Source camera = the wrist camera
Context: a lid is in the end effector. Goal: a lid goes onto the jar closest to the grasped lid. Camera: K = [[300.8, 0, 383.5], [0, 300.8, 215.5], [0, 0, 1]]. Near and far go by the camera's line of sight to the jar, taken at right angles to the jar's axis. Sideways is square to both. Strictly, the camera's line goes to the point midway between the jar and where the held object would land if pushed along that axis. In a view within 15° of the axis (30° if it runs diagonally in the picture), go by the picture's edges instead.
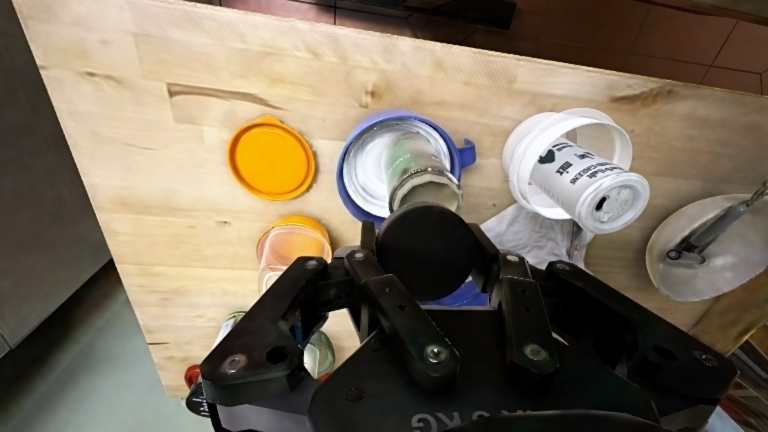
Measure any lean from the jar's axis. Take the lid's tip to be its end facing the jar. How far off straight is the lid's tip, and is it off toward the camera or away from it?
19°, away from the camera
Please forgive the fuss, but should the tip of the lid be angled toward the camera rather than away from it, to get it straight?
Yes
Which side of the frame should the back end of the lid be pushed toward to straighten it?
Left
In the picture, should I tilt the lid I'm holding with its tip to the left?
No
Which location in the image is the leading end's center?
[422, 247]
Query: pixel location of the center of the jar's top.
[429, 210]
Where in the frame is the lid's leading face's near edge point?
[404, 205]
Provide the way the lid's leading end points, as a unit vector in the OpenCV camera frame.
[-0.06, -0.19, 0.98]
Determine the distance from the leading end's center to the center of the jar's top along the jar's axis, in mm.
36.5 mm
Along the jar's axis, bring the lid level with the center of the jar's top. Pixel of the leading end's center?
[411, 213]
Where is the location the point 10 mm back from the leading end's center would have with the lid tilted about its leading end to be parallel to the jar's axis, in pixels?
[425, 259]
